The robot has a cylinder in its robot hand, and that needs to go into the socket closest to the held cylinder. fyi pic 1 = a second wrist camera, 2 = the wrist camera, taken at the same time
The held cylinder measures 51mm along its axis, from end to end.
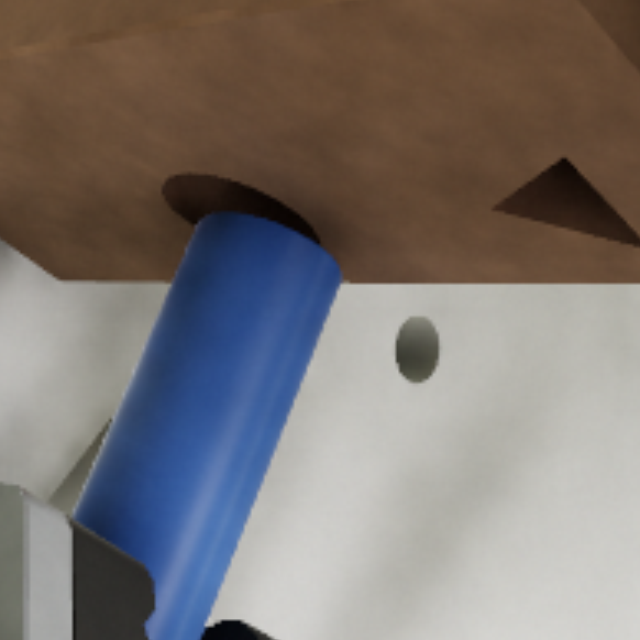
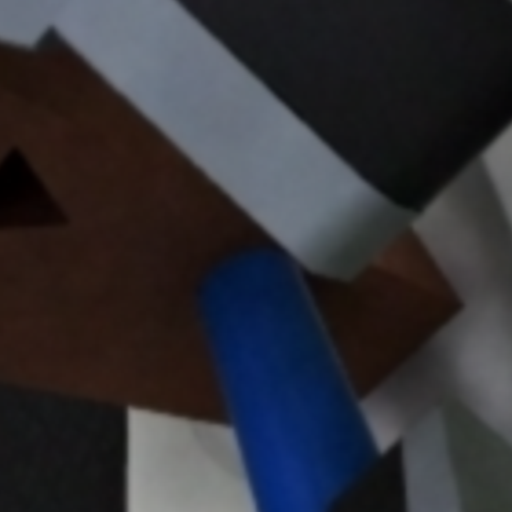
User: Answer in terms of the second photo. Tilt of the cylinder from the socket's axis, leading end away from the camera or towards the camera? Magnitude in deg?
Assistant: Away, 0.6°
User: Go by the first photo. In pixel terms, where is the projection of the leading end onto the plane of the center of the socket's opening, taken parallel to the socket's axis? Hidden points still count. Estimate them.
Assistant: [278, 230]
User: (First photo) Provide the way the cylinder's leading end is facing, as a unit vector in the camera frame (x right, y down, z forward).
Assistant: [0.36, -0.86, 0.37]
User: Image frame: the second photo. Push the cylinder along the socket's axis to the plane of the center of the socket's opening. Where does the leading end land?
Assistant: [244, 274]
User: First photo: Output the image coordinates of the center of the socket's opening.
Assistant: [240, 218]
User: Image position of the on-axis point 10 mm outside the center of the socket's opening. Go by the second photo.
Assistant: [272, 348]
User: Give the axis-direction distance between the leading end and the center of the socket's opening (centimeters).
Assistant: 0.2 cm
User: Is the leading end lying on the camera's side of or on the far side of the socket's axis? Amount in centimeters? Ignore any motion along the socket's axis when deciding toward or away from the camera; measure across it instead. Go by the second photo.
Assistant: Camera's side, 0.4 cm
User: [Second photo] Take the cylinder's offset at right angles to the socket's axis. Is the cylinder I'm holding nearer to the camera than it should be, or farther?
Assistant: It's nearer than it should be.
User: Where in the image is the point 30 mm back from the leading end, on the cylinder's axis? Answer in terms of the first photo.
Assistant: [150, 541]
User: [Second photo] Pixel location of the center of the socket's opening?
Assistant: [249, 290]
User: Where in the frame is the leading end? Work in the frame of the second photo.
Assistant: [248, 284]
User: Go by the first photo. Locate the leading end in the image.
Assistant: [271, 246]
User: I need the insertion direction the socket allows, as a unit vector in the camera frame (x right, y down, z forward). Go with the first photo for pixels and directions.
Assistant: [0.36, -0.86, 0.36]
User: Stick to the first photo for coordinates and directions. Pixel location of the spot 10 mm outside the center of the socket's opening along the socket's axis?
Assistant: [200, 311]
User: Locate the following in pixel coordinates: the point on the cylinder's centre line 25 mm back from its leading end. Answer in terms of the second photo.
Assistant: [311, 457]
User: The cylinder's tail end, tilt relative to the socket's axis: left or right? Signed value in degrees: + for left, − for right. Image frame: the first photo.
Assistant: -0.3
